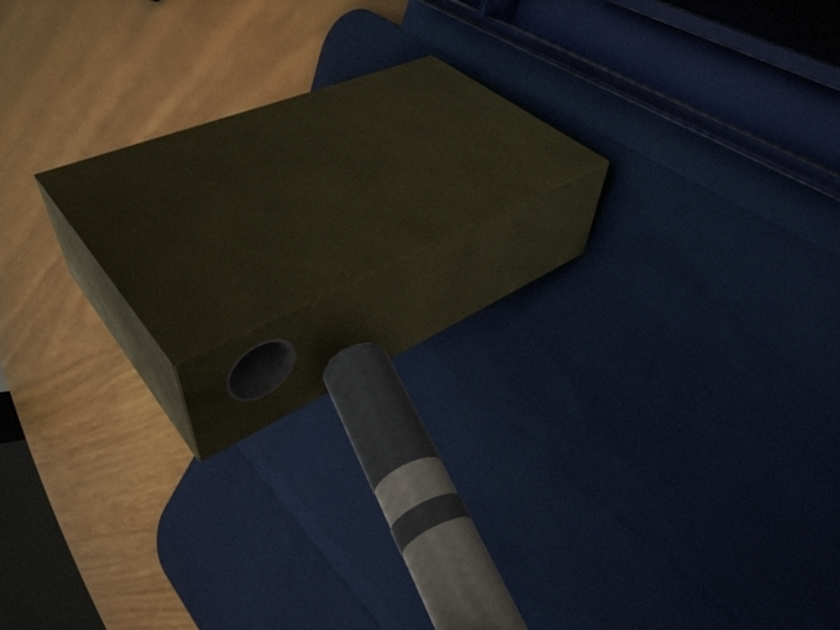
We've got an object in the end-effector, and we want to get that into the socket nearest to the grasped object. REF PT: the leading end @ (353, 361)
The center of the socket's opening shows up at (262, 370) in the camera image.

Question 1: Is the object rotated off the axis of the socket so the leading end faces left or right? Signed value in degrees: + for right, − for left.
+15

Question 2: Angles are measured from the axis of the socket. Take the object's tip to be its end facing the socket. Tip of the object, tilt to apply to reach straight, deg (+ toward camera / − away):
-2°

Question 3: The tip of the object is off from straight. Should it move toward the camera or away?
away
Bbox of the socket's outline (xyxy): [229, 342, 292, 398]
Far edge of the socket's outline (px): (277, 385)
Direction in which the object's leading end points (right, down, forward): [-0.42, -0.74, 0.53]
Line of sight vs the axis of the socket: 53°

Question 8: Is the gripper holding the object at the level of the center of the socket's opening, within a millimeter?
No
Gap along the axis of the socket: 8.0 mm
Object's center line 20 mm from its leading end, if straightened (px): (450, 463)
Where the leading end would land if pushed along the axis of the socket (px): (320, 327)
